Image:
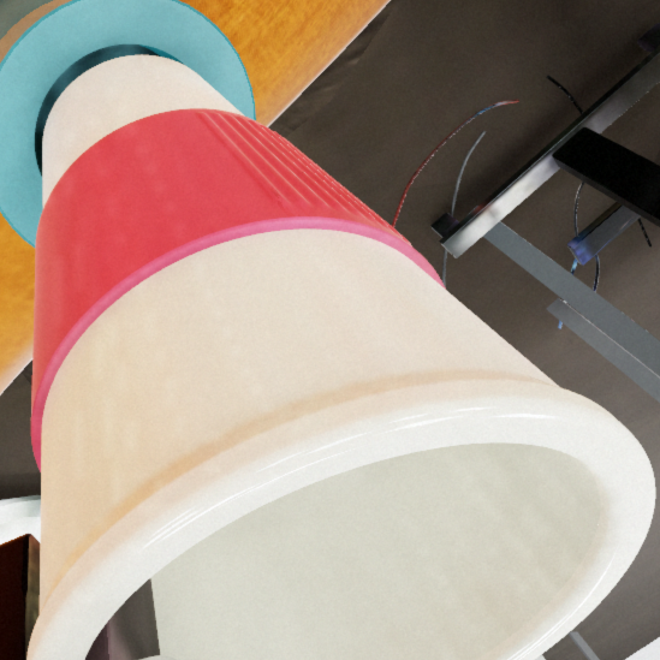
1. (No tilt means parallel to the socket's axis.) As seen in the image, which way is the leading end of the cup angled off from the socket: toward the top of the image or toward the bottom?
top
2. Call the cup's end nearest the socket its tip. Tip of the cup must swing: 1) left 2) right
1
